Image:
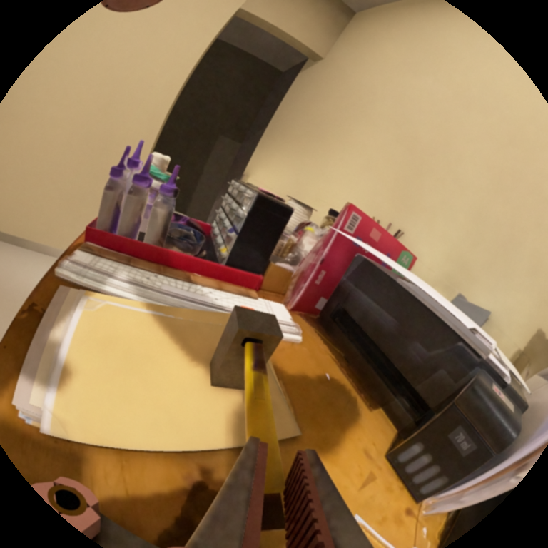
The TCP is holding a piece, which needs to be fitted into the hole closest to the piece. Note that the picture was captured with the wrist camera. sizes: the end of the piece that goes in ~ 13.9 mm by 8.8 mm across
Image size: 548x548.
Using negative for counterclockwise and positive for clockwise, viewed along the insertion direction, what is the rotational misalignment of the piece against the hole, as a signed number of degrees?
-11°

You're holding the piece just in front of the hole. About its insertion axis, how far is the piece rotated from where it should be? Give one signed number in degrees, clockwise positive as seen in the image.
-11°

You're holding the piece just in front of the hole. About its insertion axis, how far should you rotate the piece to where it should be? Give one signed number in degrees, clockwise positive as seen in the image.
+11°

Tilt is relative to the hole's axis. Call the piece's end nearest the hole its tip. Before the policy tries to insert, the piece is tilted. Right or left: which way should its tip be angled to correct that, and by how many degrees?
Left, 5 degrees

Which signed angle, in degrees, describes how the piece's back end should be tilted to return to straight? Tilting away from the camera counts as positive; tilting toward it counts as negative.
+14°

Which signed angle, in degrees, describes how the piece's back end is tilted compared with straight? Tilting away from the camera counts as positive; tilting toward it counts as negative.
-14°

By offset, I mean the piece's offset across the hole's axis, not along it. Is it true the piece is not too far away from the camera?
No

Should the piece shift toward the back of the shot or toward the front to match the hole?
Toward the front
